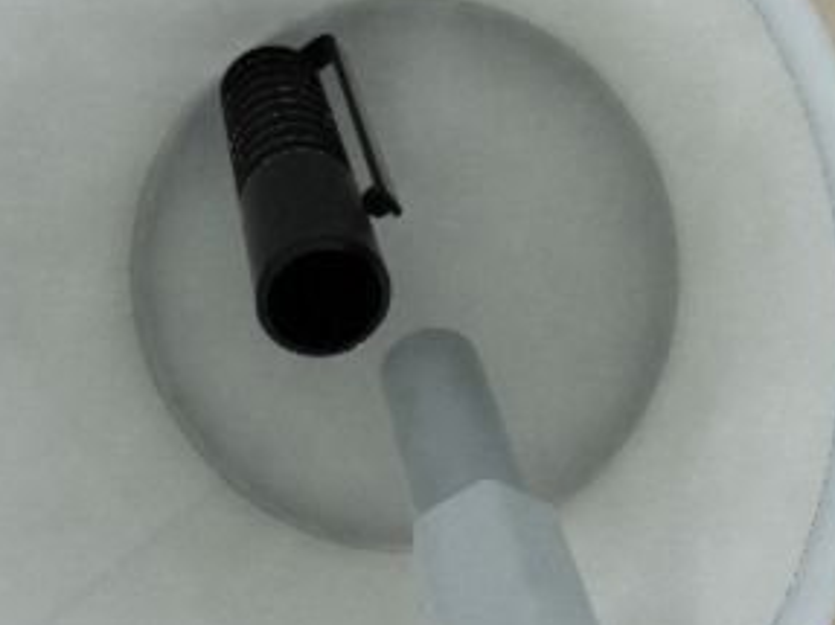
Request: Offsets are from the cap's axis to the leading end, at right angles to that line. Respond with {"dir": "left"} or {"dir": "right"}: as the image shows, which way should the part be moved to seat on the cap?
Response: {"dir": "left"}
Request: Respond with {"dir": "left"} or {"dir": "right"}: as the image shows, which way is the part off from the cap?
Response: {"dir": "right"}
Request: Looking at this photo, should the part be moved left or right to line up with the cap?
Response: It should be moved left.
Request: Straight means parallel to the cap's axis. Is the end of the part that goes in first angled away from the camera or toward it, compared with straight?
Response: away
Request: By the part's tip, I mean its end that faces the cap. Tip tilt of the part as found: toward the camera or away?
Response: As found, the tip is tilted 4° away from the camera.
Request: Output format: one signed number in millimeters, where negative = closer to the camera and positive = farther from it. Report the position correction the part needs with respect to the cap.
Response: -2.1
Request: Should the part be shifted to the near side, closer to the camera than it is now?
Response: Yes
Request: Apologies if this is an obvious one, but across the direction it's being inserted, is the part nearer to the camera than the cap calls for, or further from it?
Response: further
